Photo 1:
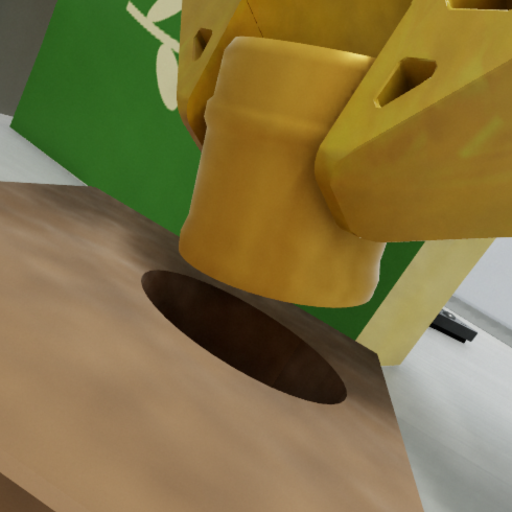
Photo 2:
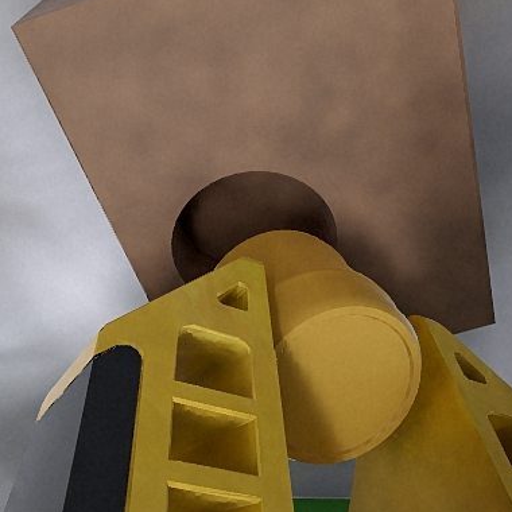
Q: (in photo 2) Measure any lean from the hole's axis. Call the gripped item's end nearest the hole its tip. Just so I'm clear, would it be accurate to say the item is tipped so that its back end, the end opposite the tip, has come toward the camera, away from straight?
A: Yes
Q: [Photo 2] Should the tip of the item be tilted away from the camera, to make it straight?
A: No
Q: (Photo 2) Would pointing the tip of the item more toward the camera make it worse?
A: No
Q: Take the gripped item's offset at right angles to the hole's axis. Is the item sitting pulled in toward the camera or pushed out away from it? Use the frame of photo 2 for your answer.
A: Pushed out away from the camera, 9.1 mm.
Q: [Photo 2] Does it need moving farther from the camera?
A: No.
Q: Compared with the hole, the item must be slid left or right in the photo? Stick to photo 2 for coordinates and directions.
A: Left
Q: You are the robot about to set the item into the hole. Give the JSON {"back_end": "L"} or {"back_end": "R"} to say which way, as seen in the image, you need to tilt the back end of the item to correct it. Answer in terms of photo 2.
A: {"back_end": "L"}
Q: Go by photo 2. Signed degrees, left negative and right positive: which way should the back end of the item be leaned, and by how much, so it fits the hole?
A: -13°
